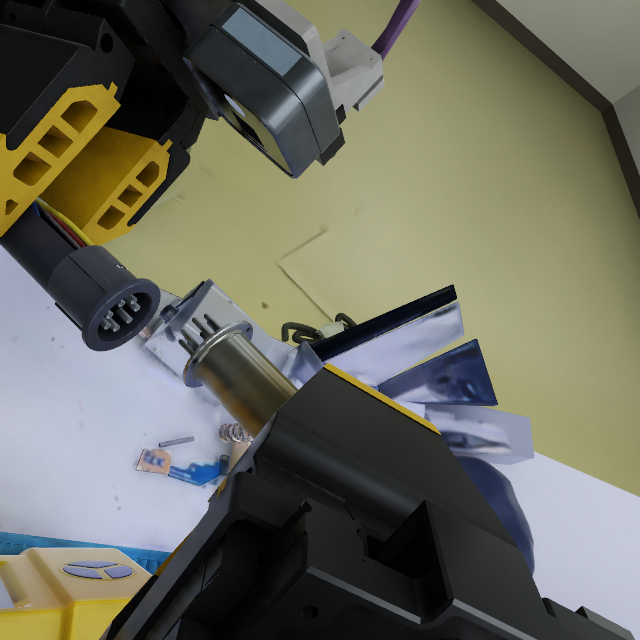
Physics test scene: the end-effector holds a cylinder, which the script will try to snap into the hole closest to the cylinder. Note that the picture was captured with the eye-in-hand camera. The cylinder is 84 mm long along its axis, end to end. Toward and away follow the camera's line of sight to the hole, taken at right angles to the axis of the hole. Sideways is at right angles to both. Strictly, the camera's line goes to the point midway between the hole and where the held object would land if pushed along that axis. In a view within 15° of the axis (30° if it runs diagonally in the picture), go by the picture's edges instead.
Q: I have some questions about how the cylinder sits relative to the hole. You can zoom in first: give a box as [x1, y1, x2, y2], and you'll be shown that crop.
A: [40, 210, 330, 500]
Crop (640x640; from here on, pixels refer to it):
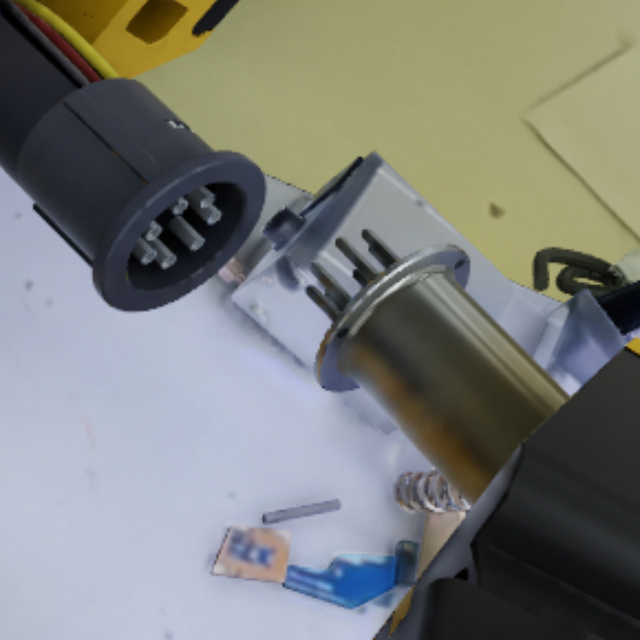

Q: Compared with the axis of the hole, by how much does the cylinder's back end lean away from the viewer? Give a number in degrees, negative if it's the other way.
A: -3

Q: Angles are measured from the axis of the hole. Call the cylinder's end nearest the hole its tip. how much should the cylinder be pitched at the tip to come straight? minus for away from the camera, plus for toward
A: +3°

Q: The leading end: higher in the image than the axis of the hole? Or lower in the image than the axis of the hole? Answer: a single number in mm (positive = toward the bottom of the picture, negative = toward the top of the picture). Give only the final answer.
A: -13.1

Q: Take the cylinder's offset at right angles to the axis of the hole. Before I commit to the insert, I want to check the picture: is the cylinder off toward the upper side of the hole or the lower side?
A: It's off toward the upper side in the picture.

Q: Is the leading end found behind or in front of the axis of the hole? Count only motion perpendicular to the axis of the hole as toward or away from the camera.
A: behind

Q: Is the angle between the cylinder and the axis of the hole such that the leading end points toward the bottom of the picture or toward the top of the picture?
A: up

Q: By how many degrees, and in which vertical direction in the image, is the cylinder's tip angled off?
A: 3° up
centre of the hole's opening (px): (188,238)
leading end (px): (339,261)
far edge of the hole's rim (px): (213,259)
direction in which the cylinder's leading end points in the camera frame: [-0.69, -0.65, 0.31]
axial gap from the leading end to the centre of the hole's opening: 18.5 mm
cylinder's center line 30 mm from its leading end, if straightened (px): (477,392)
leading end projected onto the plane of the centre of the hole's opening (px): (259,185)
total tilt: 4°
